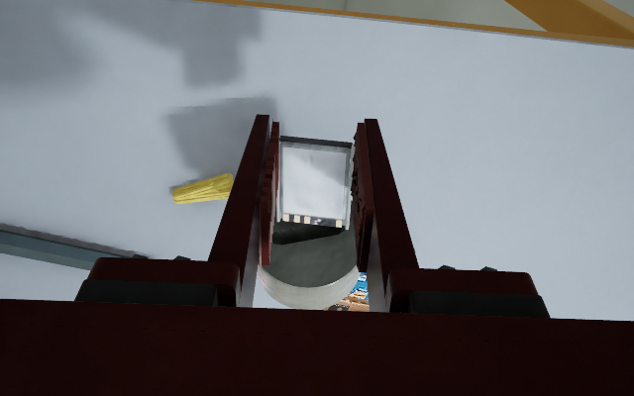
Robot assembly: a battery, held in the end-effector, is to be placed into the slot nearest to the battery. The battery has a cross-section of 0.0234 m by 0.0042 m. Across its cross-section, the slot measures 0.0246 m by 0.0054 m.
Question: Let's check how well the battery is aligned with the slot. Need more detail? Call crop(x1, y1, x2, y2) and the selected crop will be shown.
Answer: crop(270, 130, 440, 300)
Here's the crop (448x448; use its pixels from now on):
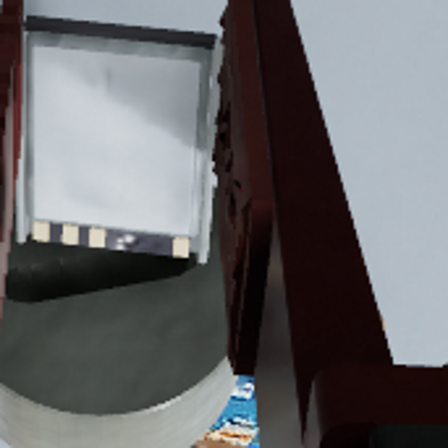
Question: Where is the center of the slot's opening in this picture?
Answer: (100, 271)
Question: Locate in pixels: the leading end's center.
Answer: (112, 247)
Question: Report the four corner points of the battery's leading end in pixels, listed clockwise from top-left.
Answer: (21, 229), (208, 250), (205, 266), (16, 244)
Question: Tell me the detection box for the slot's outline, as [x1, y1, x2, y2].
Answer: [2, 238, 196, 302]
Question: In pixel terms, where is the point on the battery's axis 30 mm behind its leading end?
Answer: (119, 38)
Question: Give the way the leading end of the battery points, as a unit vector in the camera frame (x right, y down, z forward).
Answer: [-0.03, 0.81, 0.59]
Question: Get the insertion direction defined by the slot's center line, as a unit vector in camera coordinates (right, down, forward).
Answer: [-0.01, 0.48, 0.88]
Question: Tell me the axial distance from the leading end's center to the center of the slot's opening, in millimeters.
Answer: 8 mm
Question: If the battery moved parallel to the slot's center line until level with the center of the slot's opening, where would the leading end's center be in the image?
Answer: (112, 273)
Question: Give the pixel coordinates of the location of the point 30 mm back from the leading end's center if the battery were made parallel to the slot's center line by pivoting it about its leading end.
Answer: (114, 123)
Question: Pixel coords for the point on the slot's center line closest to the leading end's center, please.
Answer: (100, 245)
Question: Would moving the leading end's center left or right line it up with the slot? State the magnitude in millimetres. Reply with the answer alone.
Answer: Left, 2 mm
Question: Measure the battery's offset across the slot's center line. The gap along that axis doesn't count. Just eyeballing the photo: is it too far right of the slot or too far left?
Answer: It's too far right.
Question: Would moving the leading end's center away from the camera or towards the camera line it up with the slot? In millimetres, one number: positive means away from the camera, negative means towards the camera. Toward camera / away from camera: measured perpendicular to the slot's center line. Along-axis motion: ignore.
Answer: 0
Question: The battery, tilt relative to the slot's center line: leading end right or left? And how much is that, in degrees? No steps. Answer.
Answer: Left, 0.9 degrees
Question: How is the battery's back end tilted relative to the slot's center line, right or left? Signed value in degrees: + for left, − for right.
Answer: -0.9
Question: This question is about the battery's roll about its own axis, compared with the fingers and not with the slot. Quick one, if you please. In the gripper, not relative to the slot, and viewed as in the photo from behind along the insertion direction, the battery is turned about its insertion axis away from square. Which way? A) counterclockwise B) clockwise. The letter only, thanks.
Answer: B
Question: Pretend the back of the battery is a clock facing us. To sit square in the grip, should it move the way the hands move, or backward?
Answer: It should move backward, 7.8°.
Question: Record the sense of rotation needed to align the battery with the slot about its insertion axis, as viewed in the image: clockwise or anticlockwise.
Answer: anticlockwise
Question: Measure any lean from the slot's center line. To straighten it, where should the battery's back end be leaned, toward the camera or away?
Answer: It should be leaned toward the camera.
